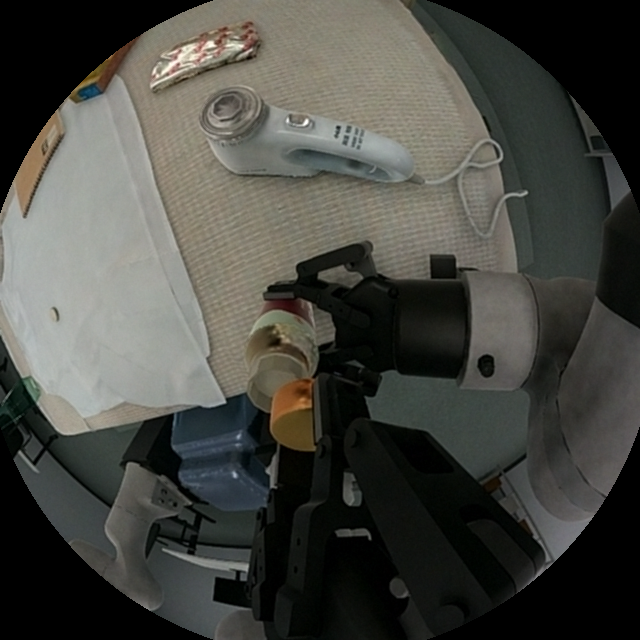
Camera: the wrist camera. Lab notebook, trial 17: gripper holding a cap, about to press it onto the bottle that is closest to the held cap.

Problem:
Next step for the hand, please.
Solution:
Tilt the cap's rear end 5 degrees towards the camera, pivoting on its leading end. Move the cap 18 mm left. Then push it straight on.
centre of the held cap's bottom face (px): [309, 405]
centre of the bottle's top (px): [277, 393]
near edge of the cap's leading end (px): [312, 377]
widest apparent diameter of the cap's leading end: 74 px
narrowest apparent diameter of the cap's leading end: 49 px
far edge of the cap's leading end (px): [307, 427]
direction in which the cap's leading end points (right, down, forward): [-0.06, -0.46, 0.89]
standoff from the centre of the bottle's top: 8 mm
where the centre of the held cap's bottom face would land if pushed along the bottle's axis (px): [309, 396]
